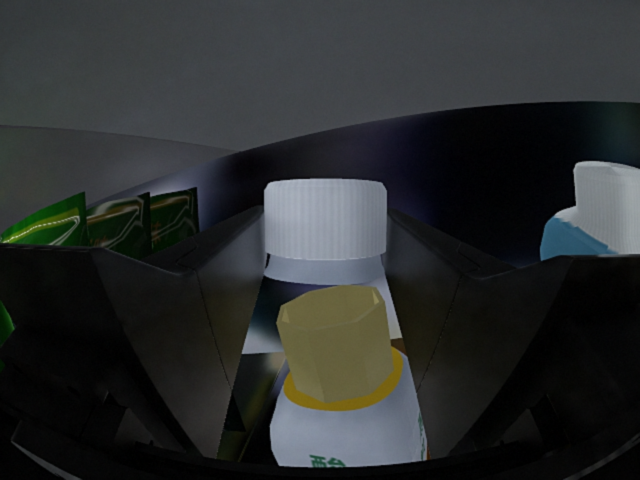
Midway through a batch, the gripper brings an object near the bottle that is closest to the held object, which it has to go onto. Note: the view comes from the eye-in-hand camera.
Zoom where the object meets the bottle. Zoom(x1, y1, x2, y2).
zoom(240, 130, 470, 360)
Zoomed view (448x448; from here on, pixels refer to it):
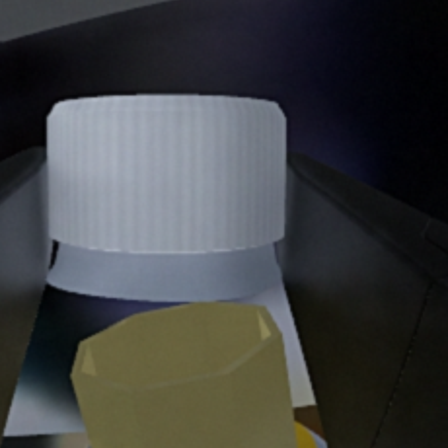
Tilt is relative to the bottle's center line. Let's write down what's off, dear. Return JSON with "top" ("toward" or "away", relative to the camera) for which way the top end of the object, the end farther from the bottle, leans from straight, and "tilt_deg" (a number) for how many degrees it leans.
{"top": "away", "tilt_deg": 4}
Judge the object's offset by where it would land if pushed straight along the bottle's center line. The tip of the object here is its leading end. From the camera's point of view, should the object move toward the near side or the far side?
Toward the near side.
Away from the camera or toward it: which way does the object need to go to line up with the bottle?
toward
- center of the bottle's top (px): (174, 339)
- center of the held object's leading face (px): (166, 272)
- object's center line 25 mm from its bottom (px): (166, 113)
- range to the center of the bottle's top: 8.7 cm
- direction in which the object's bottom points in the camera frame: [0.00, 0.99, 0.11]
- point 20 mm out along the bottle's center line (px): (146, 203)
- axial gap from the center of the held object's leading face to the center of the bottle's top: 6.7 mm
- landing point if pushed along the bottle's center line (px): (174, 311)
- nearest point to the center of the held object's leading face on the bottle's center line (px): (165, 295)
